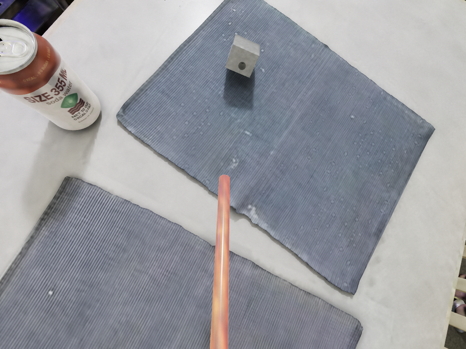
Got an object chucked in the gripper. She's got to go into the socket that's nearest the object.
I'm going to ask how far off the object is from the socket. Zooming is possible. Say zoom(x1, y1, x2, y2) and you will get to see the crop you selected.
zoom(140, 0, 390, 250)
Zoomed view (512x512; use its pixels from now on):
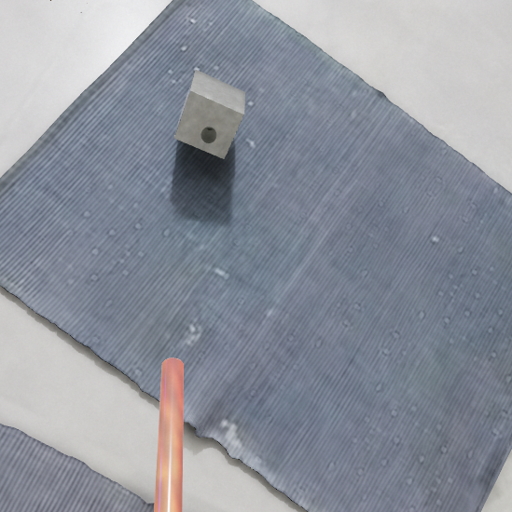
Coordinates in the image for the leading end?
[172, 364]
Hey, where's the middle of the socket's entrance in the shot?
[208, 135]
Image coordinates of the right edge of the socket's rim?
[216, 136]
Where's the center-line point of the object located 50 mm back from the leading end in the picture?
[169, 484]
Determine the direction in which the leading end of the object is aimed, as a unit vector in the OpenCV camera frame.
[0.00, -0.75, 0.67]
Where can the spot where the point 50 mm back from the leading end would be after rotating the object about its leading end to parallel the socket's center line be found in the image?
[154, 485]
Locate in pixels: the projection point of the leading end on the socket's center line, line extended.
[173, 369]
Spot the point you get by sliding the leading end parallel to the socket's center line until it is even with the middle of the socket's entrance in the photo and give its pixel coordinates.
[208, 131]
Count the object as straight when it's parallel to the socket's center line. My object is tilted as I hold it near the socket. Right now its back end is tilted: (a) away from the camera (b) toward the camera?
b
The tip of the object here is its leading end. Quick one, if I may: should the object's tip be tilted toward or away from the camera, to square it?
Toward
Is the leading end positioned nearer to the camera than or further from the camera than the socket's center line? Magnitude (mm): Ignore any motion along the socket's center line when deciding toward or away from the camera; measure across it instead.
nearer, 2.8 mm
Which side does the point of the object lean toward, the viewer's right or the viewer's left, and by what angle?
The viewer's left, 5°
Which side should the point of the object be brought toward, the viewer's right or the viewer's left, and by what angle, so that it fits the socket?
The viewer's right, 5°
